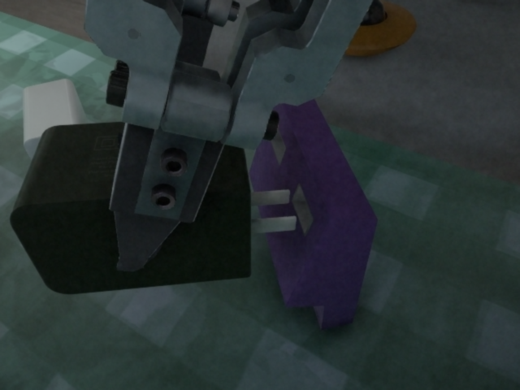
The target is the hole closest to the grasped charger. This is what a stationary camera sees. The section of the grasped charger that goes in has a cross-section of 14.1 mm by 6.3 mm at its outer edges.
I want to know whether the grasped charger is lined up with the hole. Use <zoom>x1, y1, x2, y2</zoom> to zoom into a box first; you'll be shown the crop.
<zoom>180, 130, 340, 290</zoom>
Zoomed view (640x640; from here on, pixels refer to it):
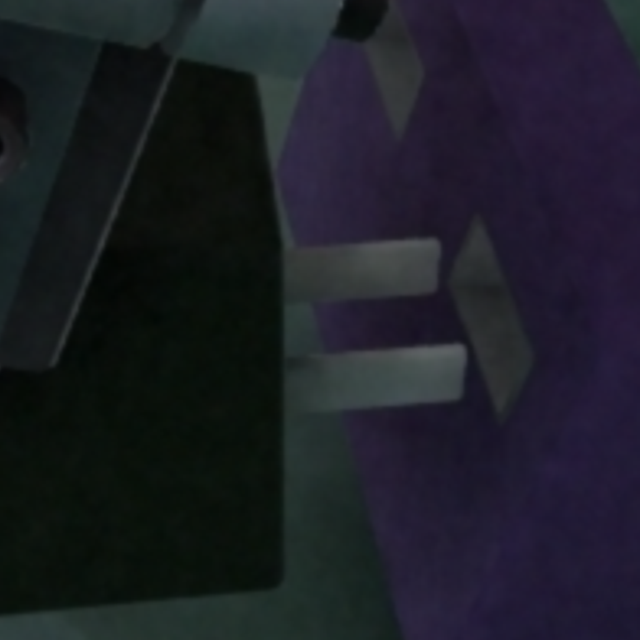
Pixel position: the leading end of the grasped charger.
(450, 316)
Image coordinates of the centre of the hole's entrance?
(488, 317)
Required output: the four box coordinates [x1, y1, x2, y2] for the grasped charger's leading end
[434, 233, 468, 403]
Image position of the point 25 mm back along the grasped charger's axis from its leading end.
(156, 340)
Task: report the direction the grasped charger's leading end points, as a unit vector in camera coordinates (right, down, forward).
[0.99, -0.08, 0.09]
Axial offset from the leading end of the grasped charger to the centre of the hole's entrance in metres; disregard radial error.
0.0043 m
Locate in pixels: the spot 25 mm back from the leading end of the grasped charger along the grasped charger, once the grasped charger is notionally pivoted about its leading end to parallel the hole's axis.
(164, 307)
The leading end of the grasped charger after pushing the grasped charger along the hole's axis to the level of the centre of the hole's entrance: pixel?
(496, 318)
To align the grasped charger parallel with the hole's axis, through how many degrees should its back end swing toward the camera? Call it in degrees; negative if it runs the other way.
13
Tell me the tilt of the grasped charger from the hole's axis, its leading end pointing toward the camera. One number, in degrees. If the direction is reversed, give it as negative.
13
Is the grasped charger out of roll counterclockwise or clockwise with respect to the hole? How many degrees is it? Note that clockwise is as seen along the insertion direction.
0°
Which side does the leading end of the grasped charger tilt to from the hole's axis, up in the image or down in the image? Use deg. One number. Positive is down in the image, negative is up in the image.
-6
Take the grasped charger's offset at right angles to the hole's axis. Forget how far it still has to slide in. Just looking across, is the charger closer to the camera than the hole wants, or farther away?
closer
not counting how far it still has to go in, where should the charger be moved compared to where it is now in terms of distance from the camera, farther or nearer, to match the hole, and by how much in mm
farther, 1.7 mm
